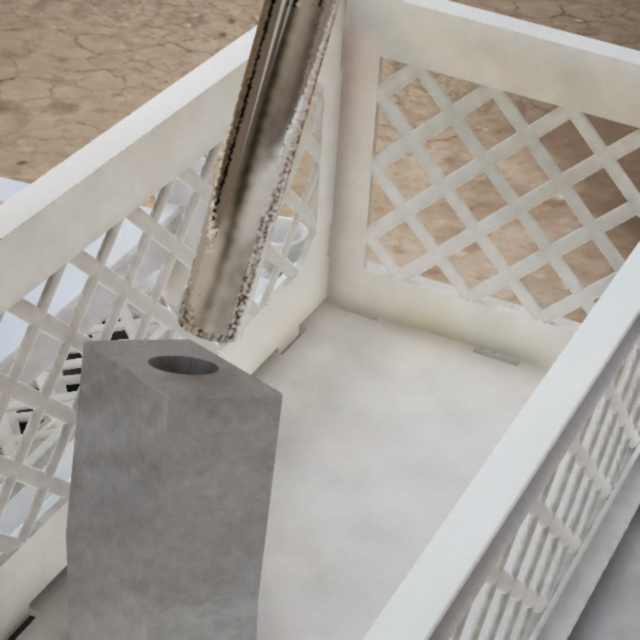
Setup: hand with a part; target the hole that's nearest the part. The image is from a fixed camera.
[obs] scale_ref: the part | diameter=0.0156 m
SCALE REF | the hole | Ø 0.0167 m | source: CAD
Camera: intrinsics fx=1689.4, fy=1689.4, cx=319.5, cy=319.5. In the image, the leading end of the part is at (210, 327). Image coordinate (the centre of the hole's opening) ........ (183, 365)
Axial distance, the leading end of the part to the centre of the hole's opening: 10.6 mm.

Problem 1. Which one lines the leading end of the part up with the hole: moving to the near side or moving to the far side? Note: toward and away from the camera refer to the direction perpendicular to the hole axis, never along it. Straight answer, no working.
Far side

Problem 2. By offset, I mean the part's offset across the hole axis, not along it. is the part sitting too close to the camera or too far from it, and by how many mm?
too close to the camera, 3.3 mm

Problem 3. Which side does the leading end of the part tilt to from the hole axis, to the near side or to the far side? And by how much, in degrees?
Far side, 11 degrees

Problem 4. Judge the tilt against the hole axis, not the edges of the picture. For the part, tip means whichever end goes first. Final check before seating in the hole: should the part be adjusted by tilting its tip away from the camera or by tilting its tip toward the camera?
It should be adjusted by tilting its tip 11° toward the camera.

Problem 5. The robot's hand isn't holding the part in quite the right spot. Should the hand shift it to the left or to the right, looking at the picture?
It should shift it to the left.

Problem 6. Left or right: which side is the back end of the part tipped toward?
Right

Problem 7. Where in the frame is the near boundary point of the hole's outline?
(182, 374)

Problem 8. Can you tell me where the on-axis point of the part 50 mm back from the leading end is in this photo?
(266, 126)

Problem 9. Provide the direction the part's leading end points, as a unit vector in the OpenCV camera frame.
[-0.27, 0.88, 0.38]

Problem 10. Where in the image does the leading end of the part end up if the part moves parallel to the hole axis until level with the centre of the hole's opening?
(205, 370)
